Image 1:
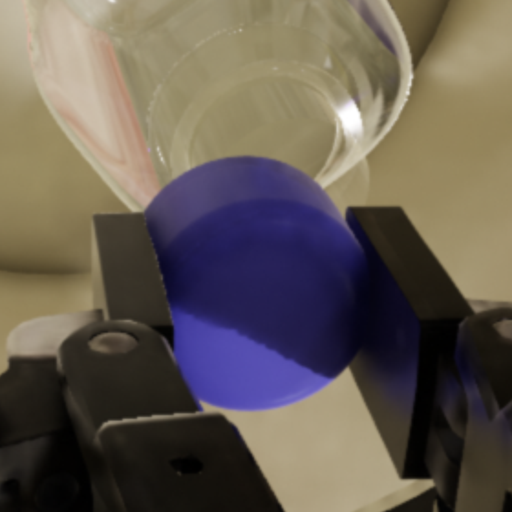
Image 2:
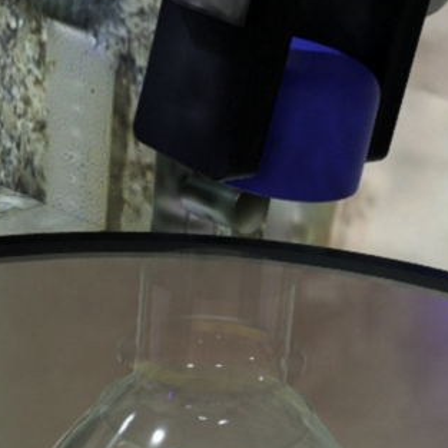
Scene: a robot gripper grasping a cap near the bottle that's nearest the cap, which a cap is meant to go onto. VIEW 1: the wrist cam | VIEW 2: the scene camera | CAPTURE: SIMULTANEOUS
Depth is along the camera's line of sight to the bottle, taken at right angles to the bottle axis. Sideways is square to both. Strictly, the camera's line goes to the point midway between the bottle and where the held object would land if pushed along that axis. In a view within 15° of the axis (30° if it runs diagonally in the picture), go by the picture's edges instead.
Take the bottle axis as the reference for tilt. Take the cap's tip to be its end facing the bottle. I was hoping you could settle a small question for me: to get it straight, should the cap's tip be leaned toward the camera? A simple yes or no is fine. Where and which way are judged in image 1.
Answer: Yes

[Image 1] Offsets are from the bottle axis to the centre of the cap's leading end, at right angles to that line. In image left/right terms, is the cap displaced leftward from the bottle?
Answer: Yes
